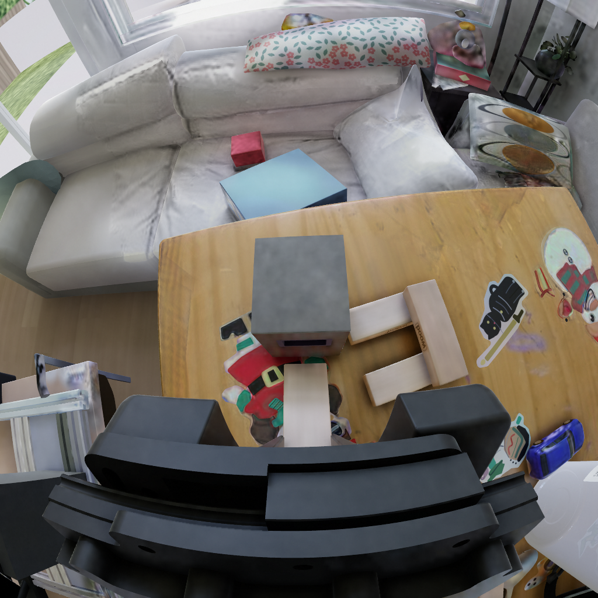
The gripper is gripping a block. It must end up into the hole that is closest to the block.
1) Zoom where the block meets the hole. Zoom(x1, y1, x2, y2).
zoom(240, 320, 400, 480)
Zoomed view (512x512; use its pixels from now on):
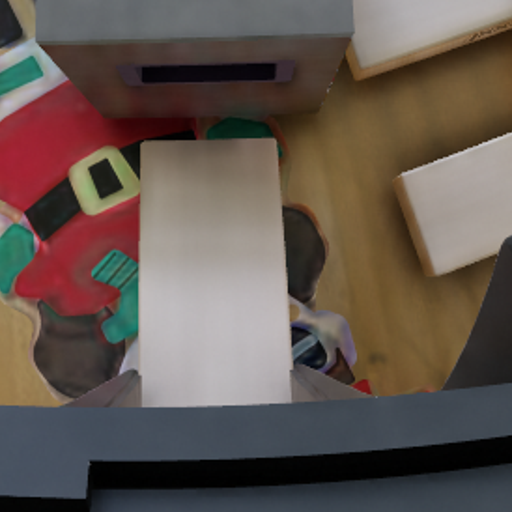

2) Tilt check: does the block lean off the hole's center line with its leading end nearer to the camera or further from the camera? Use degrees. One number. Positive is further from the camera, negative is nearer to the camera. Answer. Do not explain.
23

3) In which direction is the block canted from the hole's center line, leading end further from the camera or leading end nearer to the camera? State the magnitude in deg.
23° further

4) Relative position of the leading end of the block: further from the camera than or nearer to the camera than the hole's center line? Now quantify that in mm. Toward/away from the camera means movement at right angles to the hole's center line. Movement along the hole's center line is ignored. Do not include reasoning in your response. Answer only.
2 mm further

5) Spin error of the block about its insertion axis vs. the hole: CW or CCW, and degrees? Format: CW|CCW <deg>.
CW 2

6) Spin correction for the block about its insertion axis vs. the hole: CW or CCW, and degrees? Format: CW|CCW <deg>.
CCW 2

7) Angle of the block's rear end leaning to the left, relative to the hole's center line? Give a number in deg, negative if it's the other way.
-1

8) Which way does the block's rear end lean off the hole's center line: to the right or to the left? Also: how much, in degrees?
1° right

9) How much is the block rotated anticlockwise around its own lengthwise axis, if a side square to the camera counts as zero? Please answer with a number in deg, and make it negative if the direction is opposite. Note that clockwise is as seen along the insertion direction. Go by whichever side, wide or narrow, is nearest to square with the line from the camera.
-1
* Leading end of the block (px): [208, 157]
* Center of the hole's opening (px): [207, 73]
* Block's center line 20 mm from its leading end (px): [211, 254]
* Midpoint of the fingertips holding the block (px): [209, 387]
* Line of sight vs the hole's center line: 78°
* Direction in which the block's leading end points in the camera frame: [-0.02, -0.73, 0.68]
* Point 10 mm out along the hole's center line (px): [208, 126]
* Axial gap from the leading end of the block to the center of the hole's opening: 16 mm
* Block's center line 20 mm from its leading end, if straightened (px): [210, 264]
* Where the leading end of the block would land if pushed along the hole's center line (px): [207, 76]
